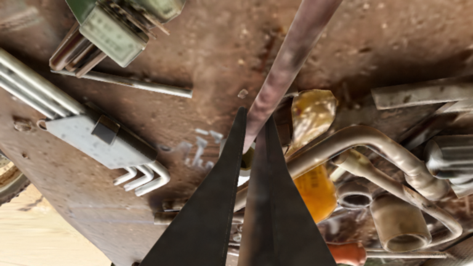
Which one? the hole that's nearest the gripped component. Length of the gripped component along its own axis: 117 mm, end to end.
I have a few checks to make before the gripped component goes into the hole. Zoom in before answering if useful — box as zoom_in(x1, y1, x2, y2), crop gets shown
zoom_in(180, 110, 280, 210)
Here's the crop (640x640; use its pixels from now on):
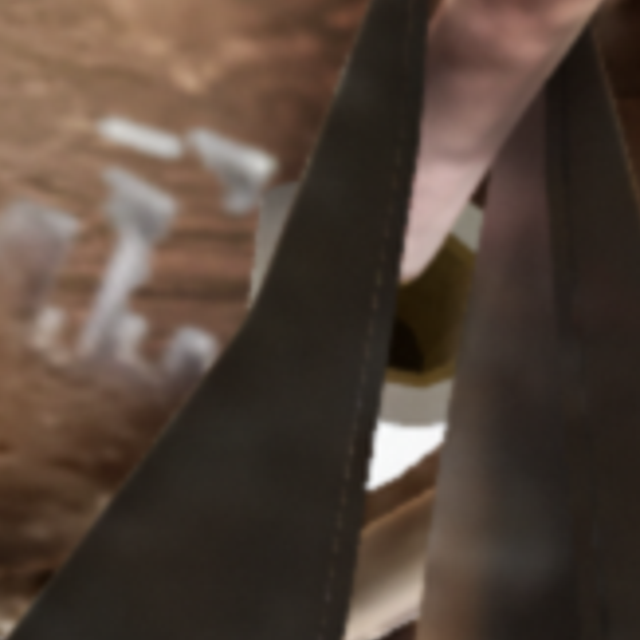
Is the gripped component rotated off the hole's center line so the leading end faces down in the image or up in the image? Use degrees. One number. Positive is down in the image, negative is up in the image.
+4
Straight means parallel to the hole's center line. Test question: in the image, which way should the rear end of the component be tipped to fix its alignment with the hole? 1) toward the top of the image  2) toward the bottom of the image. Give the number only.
2
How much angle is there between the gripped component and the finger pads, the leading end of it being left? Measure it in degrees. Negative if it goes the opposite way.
0
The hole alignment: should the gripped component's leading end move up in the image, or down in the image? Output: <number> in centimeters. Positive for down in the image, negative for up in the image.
-0.31
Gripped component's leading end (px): (383, 233)
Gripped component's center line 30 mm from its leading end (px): (471, 75)
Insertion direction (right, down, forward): [-0.15, 0.28, 0.95]
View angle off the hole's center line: 16 deg
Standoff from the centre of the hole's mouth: 3.74 cm
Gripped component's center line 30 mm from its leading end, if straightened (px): (465, 109)
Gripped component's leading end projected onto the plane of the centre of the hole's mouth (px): (317, 334)
